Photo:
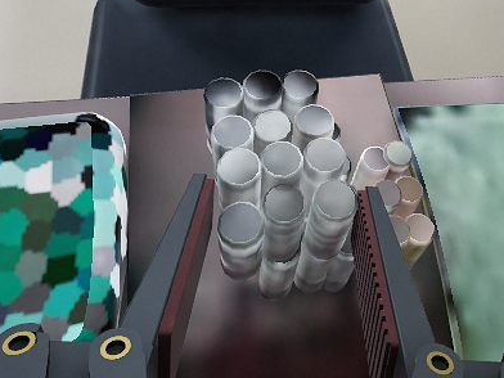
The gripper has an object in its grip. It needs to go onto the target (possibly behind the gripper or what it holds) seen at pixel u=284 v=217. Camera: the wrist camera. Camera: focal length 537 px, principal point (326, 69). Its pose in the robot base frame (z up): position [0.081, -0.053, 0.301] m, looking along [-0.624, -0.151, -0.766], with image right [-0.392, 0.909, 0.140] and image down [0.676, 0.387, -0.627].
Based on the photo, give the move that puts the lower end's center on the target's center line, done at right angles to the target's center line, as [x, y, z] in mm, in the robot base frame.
[-12.1, 4.3, 0.0]
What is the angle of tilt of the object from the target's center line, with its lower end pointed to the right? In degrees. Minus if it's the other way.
1
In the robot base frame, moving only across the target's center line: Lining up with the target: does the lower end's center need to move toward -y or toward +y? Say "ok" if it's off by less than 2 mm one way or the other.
+y
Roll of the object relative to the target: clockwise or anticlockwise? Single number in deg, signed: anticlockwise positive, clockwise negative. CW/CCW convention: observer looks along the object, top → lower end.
1
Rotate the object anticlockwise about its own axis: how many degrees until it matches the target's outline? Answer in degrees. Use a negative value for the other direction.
-1
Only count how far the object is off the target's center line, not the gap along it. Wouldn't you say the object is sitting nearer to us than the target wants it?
Yes
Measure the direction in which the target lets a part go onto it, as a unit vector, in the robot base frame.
[0.00, 0.00, -1.00]
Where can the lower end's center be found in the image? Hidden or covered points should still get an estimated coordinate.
(272, 191)
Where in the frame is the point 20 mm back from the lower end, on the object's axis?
(274, 169)
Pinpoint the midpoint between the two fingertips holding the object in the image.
(284, 207)
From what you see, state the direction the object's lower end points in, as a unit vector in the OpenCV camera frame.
[-0.12, 0.62, 0.77]
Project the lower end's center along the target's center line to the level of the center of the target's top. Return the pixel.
(266, 234)
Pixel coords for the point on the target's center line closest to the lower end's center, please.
(293, 173)
